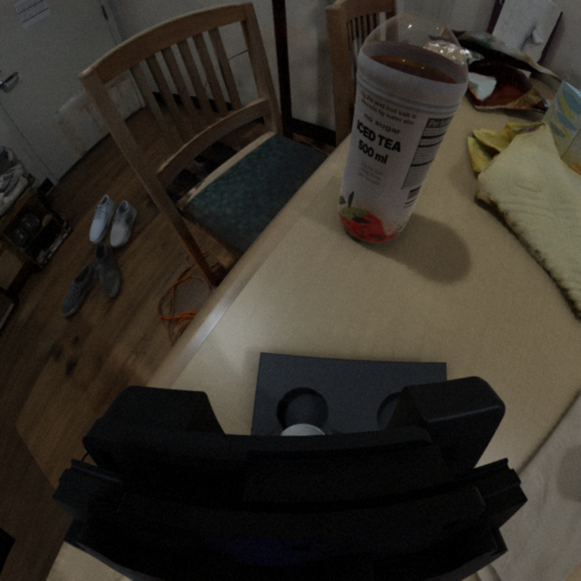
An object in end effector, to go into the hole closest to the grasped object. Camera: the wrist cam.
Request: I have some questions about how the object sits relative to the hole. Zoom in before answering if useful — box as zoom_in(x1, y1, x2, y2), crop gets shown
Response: zoom_in(190, 330, 390, 530)
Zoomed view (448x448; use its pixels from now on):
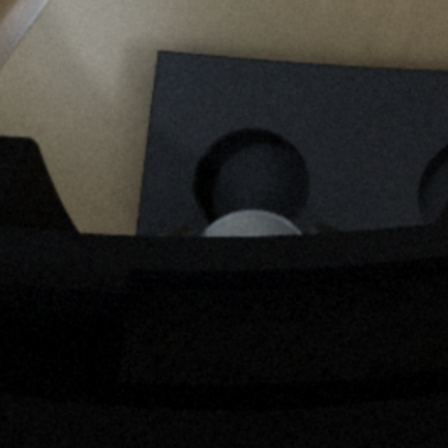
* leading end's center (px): (252, 264)
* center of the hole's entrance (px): (251, 184)
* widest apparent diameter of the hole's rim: 116 px
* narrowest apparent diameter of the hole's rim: 112 px
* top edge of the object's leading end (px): (251, 208)
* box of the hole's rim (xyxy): [193, 128, 309, 240]
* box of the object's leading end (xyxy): [192, 209, 311, 316]
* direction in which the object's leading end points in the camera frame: [0.04, 0.23, 0.97]
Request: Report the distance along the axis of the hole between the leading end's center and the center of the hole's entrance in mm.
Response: Hard to tell from nearly end-on: about 0 to 20 mm. A look from the side would settle it.
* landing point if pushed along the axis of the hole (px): (252, 259)
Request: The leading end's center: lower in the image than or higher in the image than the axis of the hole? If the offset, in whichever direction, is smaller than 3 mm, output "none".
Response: lower
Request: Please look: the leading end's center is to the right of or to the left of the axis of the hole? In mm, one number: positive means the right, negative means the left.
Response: +0.1
